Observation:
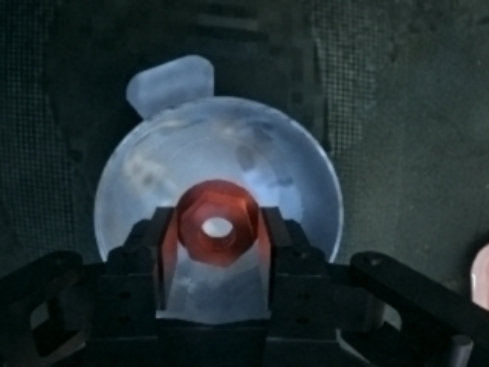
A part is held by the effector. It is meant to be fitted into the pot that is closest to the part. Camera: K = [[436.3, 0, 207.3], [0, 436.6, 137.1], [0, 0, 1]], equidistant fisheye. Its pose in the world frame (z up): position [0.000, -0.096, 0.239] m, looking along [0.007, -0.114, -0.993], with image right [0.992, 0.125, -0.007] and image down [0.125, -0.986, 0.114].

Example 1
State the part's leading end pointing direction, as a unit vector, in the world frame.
[0.01, 0.07, -1.00]
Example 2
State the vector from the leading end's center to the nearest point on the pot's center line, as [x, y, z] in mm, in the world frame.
[2.8, -11.6, 0.0]
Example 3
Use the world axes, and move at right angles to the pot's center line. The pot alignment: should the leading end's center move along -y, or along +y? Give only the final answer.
-y
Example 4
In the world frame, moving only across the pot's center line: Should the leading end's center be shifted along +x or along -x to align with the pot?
+x
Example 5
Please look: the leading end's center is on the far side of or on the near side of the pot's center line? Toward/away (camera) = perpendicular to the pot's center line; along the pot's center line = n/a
Near side
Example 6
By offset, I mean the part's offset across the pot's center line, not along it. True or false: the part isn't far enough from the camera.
True
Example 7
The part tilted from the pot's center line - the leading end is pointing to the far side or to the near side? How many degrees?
4° to the near side
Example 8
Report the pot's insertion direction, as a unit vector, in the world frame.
[0.00, 0.00, -1.00]
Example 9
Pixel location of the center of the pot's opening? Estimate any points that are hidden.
(219, 225)
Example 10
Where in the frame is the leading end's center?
(217, 221)
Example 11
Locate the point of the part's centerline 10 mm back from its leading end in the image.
(217, 231)
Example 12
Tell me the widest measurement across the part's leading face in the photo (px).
88
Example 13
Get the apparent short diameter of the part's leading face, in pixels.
81
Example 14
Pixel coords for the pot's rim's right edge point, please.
(339, 217)
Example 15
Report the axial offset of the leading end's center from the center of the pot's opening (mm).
31.0
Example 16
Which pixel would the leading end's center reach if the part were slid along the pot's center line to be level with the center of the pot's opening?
(216, 200)
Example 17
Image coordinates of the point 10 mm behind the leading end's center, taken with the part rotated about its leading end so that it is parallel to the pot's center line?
(217, 230)
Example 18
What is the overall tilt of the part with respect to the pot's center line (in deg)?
4
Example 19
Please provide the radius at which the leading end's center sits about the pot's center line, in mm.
12.0
